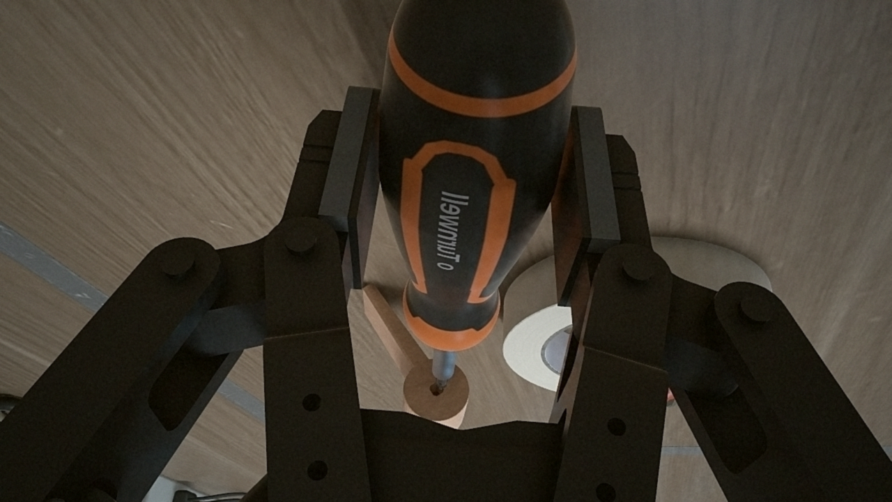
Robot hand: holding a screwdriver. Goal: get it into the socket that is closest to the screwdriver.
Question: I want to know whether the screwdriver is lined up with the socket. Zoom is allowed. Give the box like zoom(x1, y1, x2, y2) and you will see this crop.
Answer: zoom(400, 340, 500, 440)
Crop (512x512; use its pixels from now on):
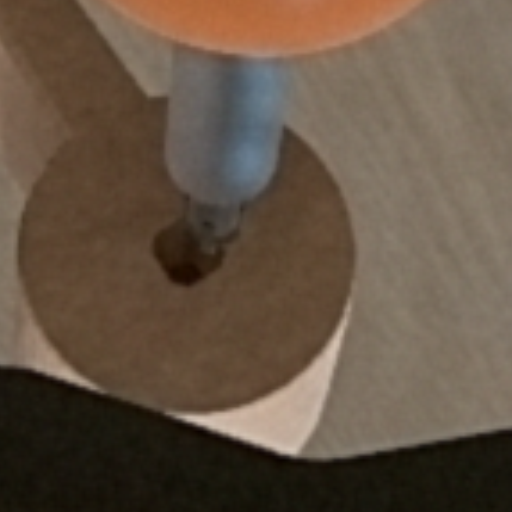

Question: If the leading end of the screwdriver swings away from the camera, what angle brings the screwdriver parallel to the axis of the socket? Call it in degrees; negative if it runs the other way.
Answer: -1

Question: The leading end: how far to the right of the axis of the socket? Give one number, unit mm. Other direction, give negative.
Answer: 1.6

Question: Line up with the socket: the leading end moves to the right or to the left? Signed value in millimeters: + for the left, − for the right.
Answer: 1.6

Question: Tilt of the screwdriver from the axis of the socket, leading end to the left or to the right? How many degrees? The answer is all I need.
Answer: Right, 1°

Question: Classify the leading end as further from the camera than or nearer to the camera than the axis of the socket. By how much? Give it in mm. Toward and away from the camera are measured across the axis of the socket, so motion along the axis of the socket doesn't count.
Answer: Nearer, 1.6 mm

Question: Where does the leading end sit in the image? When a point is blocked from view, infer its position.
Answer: (210, 242)

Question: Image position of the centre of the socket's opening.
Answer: (188, 250)

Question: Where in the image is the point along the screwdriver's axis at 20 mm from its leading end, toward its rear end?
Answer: (221, 150)

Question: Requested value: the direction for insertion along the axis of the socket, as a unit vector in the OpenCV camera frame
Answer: [-0.06, 0.53, 0.85]

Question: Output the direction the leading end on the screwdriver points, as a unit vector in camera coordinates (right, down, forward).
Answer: [-0.05, 0.52, 0.86]

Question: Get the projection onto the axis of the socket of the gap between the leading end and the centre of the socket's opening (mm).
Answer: 6.8 mm

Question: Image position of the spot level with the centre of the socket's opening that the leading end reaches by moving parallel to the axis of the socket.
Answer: (205, 272)

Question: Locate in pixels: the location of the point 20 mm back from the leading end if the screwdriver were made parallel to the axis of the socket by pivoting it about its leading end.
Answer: (225, 146)

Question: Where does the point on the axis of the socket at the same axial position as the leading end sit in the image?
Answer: (192, 219)
